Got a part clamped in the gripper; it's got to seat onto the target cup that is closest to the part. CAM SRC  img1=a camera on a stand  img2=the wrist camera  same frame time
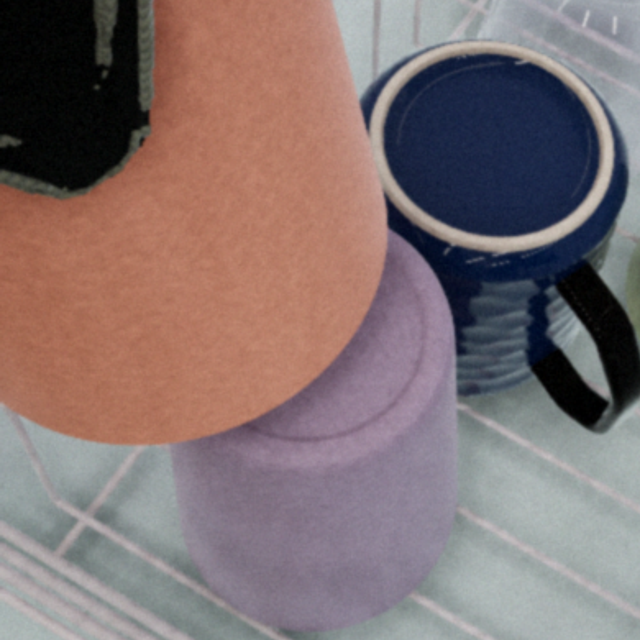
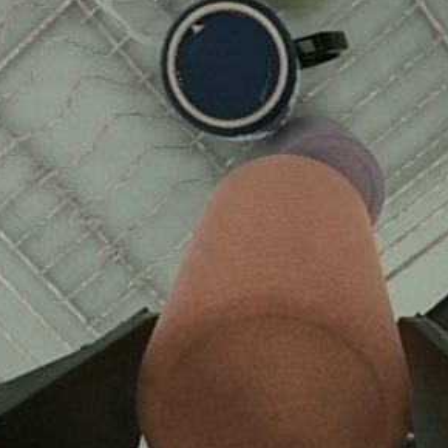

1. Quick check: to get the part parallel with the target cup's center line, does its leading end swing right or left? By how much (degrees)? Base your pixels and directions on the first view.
4° left
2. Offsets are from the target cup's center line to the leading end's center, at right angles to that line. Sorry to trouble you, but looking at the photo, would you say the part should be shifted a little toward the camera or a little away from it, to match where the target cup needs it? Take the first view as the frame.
toward
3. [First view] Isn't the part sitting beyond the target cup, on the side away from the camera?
Yes
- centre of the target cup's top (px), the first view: (310, 328)
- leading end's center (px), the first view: (168, 234)
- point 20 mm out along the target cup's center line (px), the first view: (307, 287)
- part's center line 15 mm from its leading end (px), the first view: (150, 197)
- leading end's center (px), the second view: (284, 241)
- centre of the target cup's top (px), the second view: (328, 194)
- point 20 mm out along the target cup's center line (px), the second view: (332, 200)
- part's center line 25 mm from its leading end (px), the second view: (283, 258)
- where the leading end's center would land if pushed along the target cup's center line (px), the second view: (284, 234)
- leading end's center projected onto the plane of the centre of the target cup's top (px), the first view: (177, 264)
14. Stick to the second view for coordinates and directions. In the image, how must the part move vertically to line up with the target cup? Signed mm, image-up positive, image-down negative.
+21.7 mm
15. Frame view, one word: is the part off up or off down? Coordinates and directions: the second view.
down
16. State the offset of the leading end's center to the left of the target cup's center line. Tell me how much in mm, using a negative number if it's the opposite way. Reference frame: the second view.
22.8
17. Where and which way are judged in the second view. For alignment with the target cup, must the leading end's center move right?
yes
